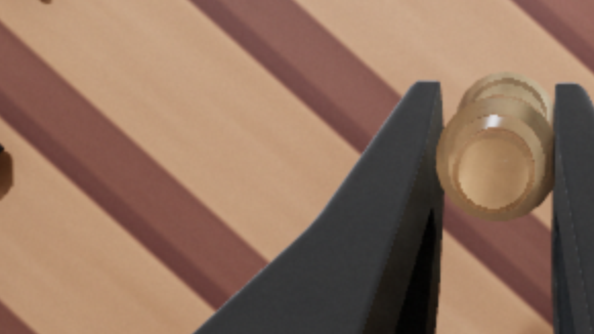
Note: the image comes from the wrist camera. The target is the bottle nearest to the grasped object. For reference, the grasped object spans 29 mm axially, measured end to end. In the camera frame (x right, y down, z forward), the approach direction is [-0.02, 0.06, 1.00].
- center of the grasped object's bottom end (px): (500, 150)
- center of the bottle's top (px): (507, 119)
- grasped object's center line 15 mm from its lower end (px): (496, 161)
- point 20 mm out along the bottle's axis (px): (508, 112)
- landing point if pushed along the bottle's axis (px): (500, 150)
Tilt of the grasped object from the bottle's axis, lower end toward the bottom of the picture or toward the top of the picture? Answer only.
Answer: up
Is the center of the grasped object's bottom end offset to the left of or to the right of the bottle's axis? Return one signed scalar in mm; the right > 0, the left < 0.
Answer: -1
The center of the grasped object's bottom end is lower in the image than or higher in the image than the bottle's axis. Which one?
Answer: lower
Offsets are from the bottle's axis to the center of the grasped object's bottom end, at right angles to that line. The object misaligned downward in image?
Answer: Yes
